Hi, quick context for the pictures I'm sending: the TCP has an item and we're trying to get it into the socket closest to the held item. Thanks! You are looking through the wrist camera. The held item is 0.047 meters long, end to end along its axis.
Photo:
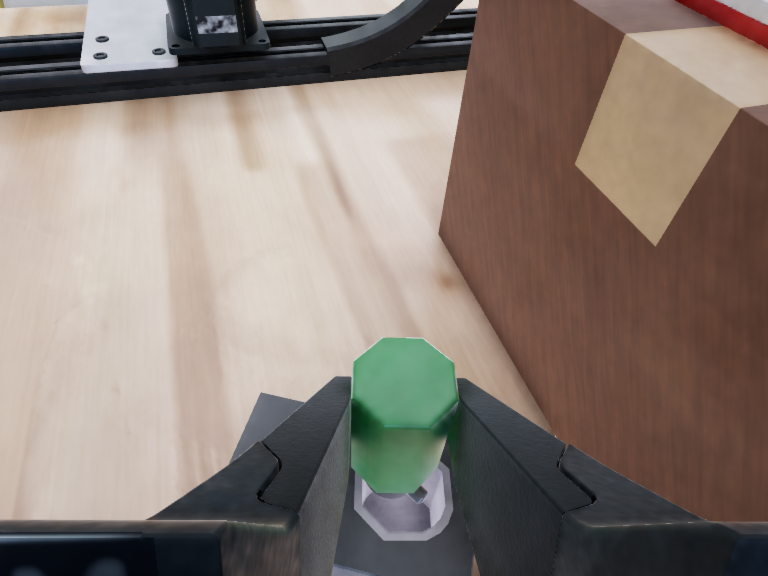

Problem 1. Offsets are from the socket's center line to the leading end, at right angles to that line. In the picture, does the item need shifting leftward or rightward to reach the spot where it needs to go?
It needs shifting rightward.
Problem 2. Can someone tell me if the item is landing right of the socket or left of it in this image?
It's landing left of it.
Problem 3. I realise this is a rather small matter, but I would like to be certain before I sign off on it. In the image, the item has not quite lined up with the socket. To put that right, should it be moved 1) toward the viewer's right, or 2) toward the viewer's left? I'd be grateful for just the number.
1
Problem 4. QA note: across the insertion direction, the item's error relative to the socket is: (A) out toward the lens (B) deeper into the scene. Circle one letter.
B
